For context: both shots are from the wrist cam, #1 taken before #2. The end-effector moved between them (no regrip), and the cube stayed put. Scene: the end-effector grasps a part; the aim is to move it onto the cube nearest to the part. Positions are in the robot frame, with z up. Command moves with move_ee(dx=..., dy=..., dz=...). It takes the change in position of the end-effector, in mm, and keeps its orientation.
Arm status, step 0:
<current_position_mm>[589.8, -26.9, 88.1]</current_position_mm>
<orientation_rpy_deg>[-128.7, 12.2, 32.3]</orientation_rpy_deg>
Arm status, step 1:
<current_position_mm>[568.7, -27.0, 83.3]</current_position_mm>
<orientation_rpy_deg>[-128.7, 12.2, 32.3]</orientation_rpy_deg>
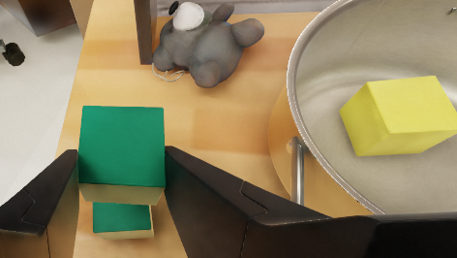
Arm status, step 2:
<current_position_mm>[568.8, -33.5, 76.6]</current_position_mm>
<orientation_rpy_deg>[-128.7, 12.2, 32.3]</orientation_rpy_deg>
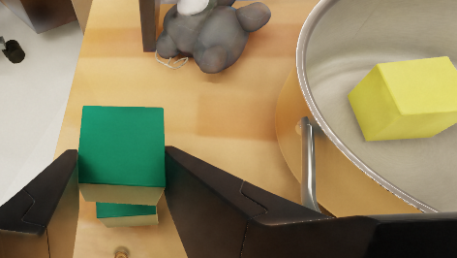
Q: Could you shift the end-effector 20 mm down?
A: move_ee(dx=0.0, dy=0.0, dz=-20.0)
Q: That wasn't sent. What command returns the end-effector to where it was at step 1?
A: move_ee(dx=-0.1, dy=6.5, dz=6.7)
